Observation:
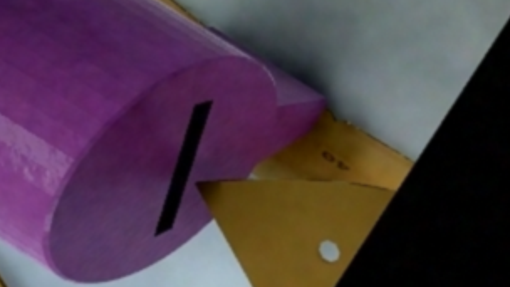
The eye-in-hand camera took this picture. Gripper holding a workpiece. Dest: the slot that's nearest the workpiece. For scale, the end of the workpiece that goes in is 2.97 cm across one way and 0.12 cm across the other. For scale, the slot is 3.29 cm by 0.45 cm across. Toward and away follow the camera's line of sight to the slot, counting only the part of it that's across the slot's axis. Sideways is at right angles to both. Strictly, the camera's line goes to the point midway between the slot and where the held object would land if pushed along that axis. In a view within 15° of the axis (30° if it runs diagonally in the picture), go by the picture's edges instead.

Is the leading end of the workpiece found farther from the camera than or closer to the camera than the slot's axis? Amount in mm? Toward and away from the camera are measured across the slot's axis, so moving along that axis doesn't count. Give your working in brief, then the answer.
Leading end at (196, 181), slot at (182, 171)
Gap along the axis ≈ 1.7 mm
Pushed straight in, it lands at (189, 177)
Its miss has a component of 10.0 px farther from the camera
Scale that way ≈ 2.58 px/mm
Offset = 10.0 / 2.58 = 3.9 mm
Answer: Farther, 3.9 mm
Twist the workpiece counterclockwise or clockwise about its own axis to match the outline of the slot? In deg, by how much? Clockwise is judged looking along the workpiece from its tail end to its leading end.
Counterclockwise, 8 degrees
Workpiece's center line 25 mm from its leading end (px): (300, 248)
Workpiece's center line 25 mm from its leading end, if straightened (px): (300, 246)
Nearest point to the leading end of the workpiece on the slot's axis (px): (189, 175)
